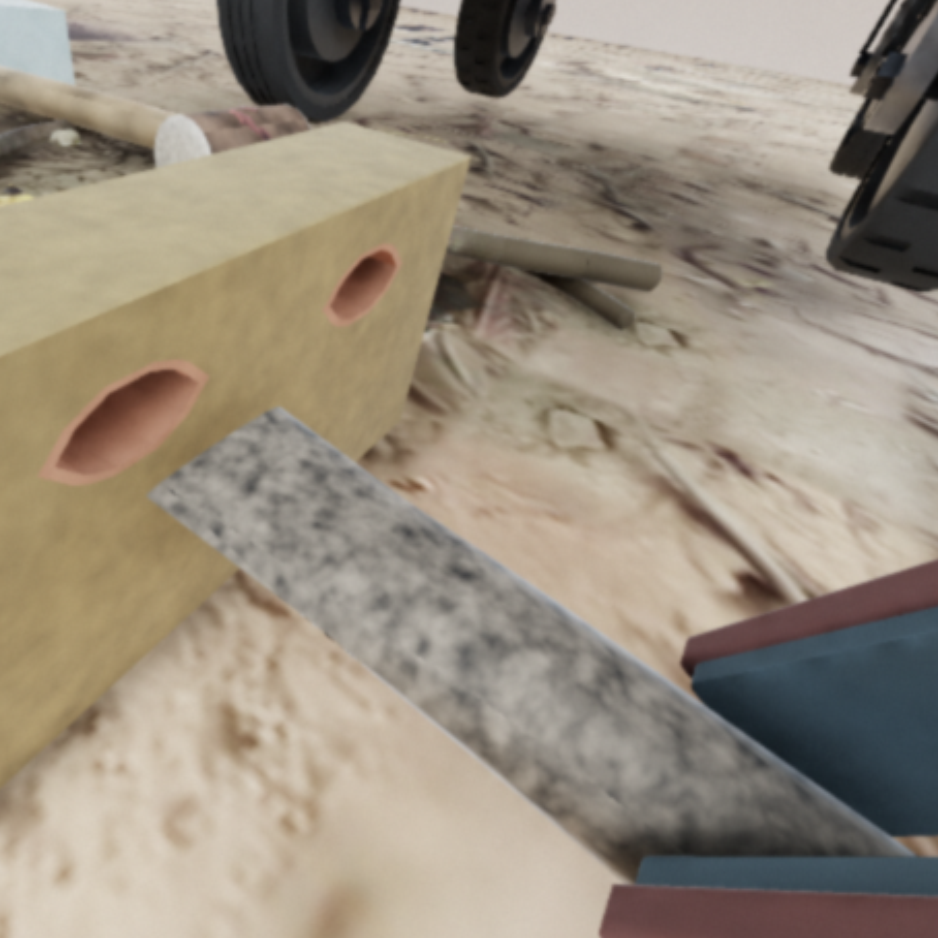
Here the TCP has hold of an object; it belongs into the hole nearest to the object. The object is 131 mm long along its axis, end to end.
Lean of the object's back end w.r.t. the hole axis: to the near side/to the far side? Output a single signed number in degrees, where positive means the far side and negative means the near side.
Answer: 6
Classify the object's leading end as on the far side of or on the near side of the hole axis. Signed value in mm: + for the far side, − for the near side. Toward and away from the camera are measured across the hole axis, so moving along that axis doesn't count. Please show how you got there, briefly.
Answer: Leading end at x=218, y=446, hole at x=133, y=420
Gap along the axis ≈ 15.1 mm
Pushed straight in, it lands at x=132, y=396
Its miss has a component of 13.5 px to the near side
Scale that way ≈ 4.69 px/mm
Offset = 13.5 / 4.69 = 2.9 mm
Final answer: -2.9
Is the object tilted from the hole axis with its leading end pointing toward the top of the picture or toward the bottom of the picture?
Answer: Up
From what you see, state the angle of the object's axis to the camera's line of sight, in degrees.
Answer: 66°
